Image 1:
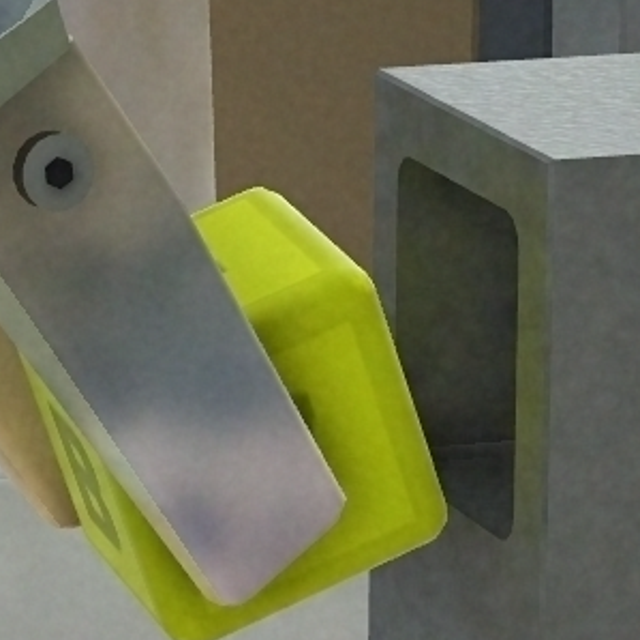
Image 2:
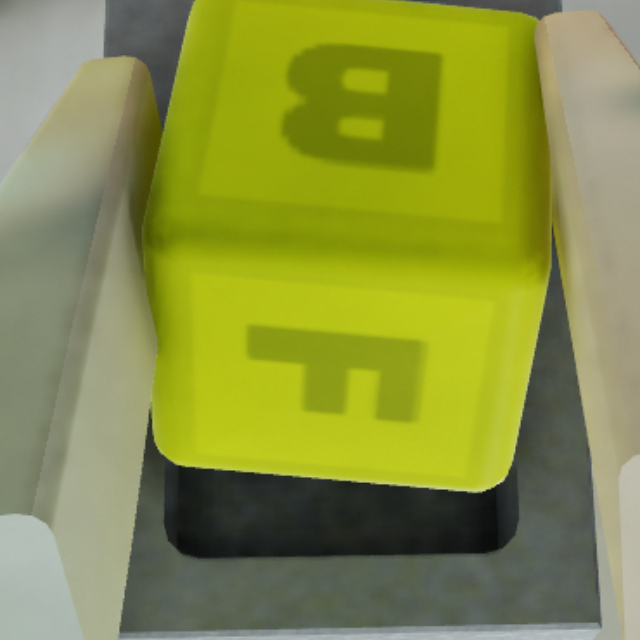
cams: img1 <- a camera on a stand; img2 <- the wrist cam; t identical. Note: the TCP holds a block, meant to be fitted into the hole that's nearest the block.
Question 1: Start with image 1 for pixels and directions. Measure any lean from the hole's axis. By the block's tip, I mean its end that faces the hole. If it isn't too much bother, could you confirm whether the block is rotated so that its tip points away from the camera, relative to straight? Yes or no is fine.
No
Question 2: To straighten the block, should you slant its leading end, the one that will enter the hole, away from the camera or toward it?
away
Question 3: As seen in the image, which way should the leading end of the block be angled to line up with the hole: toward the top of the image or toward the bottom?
bottom
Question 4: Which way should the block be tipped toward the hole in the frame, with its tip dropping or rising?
dropping
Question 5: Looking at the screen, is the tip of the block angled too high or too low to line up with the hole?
Too high
